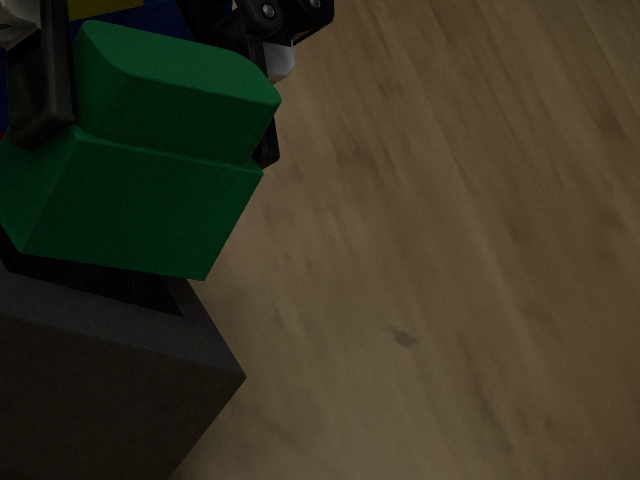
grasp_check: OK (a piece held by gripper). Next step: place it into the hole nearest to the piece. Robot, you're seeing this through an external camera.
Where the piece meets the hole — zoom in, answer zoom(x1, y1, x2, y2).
zoom(0, 40, 380, 420)
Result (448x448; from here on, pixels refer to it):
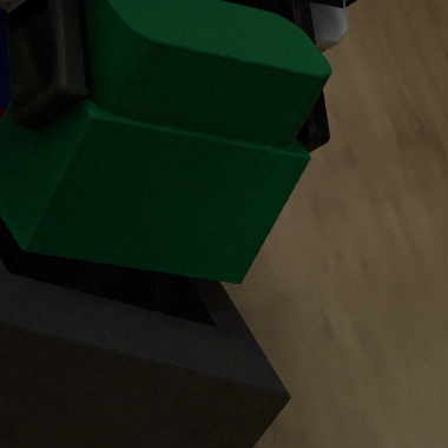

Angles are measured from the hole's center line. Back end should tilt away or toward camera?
away

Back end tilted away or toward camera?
toward

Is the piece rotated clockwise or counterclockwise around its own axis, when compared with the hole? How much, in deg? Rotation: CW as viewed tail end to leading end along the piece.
1 deg clockwise

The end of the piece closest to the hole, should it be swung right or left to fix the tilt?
It should be swung left.

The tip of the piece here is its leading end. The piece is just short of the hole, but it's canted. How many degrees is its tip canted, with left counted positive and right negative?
-7°

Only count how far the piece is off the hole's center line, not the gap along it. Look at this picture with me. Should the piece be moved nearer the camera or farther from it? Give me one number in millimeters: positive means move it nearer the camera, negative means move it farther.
-2.3 mm

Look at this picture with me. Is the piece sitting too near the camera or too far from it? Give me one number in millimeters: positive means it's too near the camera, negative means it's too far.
+2.3 mm

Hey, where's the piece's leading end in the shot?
[109, 229]

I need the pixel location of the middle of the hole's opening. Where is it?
[90, 256]

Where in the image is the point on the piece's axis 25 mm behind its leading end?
[154, 143]

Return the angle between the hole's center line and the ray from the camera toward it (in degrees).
66

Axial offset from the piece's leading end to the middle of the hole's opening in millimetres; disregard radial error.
9.4 mm

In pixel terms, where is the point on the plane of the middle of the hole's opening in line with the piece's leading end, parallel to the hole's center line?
[87, 258]
